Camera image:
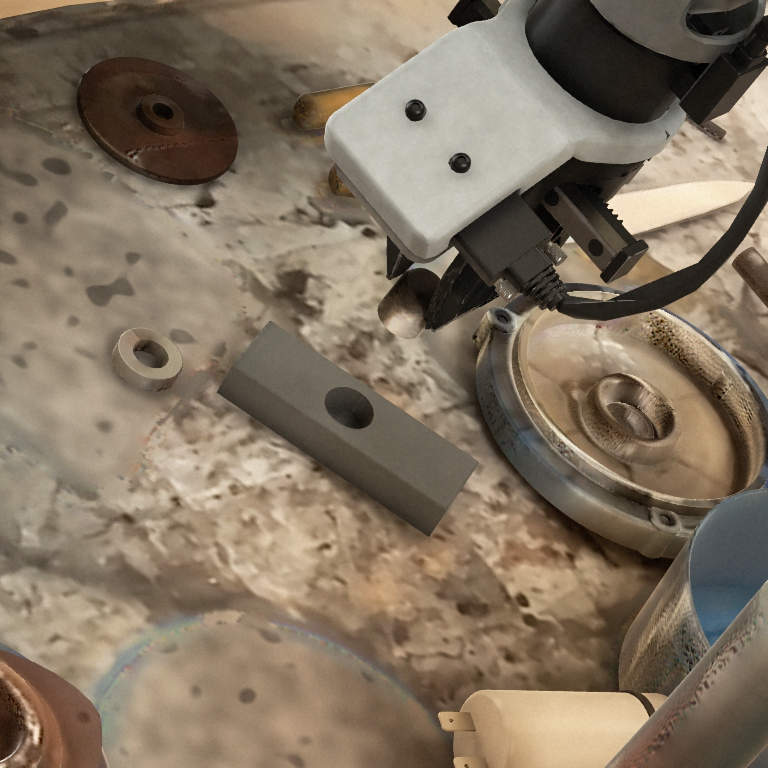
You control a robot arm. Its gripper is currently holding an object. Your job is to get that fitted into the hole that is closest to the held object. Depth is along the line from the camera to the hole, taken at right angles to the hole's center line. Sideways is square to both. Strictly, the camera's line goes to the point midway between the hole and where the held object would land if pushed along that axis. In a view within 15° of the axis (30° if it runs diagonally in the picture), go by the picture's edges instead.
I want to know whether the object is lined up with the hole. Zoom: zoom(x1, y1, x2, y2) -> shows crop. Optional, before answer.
zoom(240, 210, 500, 470)
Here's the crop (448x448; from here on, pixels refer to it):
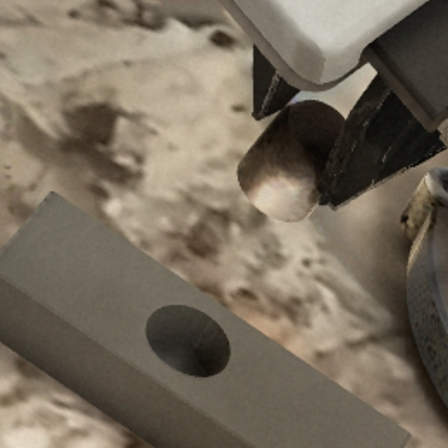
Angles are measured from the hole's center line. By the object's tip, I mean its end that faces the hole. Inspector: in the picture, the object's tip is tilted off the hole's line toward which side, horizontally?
Left
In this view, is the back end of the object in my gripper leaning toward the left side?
No
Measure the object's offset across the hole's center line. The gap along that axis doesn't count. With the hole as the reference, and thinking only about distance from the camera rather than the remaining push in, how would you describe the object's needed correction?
Closer to the camera
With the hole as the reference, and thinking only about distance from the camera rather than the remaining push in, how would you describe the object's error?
Further from the camera than the target
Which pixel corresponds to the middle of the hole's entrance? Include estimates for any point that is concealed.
[188, 340]
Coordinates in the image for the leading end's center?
[275, 186]
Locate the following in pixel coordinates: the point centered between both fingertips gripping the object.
[296, 157]
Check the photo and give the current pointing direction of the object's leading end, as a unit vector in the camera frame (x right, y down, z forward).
[-0.50, 0.60, 0.62]
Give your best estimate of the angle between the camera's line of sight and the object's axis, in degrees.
53°
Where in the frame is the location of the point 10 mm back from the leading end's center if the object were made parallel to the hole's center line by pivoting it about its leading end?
[298, 150]
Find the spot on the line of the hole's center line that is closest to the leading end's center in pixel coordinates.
[265, 217]
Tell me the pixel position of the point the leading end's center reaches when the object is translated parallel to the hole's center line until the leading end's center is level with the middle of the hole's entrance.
[199, 309]
